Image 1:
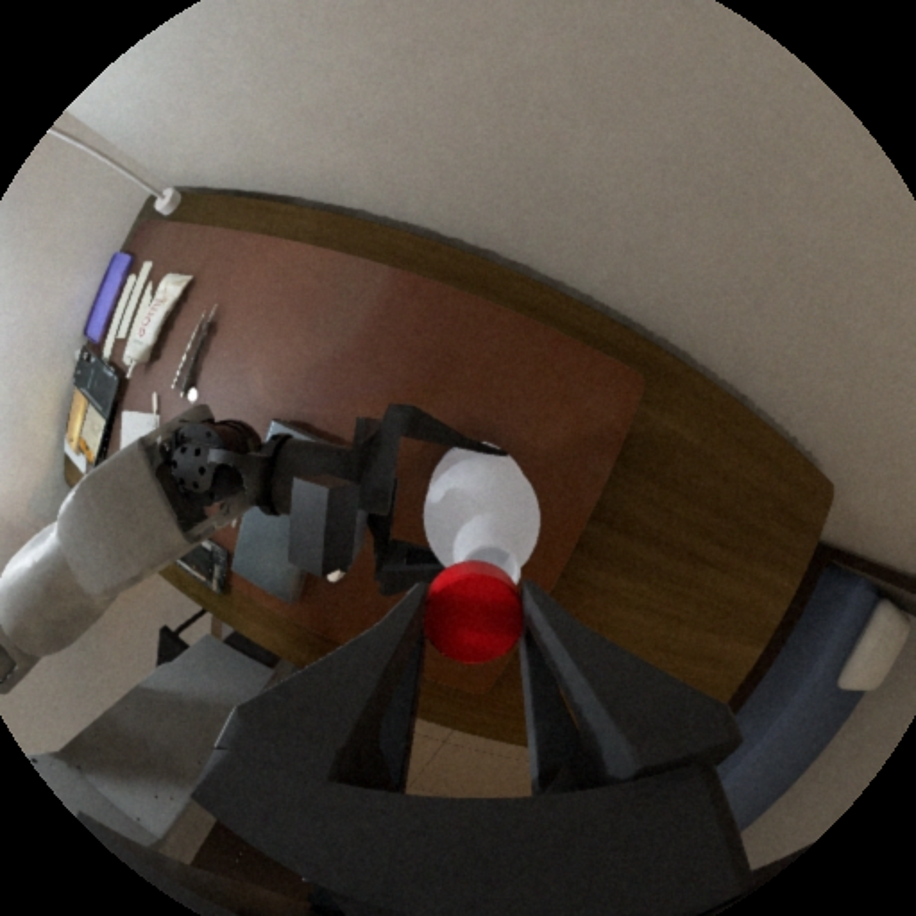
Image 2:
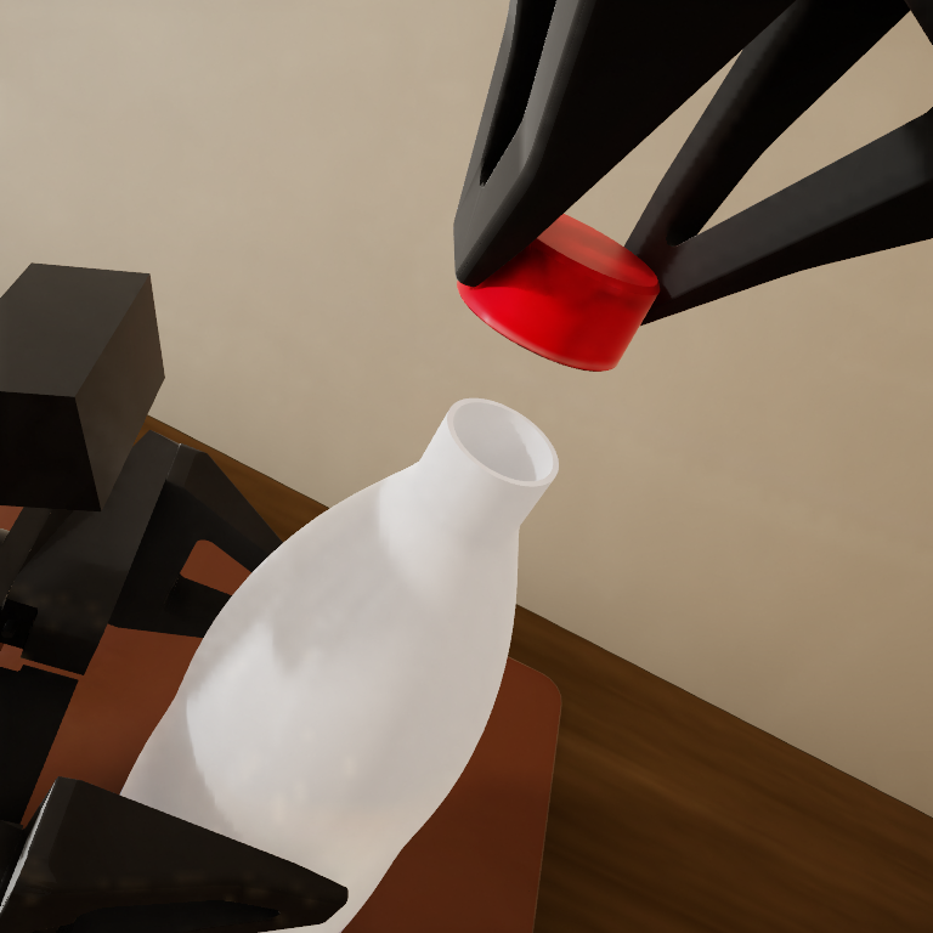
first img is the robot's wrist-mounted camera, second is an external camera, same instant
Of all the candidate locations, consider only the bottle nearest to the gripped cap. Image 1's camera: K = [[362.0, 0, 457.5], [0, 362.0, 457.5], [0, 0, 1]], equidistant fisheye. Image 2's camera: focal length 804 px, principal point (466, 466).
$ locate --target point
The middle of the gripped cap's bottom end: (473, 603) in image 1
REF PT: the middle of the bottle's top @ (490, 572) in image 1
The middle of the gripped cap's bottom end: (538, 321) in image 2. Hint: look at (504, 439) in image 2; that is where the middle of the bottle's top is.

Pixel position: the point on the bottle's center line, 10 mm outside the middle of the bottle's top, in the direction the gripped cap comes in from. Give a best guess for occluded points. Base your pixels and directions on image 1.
(492, 582)
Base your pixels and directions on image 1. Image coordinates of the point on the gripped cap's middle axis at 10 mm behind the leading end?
(473, 615)
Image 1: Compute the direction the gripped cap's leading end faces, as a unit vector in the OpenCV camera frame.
[0.02, 0.03, 1.00]
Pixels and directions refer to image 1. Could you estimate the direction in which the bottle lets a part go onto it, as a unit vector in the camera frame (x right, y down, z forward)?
[0.02, -0.08, 1.00]
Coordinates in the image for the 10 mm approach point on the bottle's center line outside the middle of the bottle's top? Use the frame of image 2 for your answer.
(528, 401)
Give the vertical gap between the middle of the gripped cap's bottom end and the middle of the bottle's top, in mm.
26.5 mm
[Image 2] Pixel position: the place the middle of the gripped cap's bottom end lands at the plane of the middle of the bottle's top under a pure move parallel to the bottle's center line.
(471, 432)
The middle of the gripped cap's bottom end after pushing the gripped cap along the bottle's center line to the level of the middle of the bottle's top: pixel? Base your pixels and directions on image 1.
(472, 573)
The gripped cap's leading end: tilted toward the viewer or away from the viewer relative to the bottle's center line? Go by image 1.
Away
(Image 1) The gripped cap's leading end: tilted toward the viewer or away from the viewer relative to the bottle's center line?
Away
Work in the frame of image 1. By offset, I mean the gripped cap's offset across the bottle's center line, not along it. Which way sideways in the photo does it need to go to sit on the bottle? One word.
right
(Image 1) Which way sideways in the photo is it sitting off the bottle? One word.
left
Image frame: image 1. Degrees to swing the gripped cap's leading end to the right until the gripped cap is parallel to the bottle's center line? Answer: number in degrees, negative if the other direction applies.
1
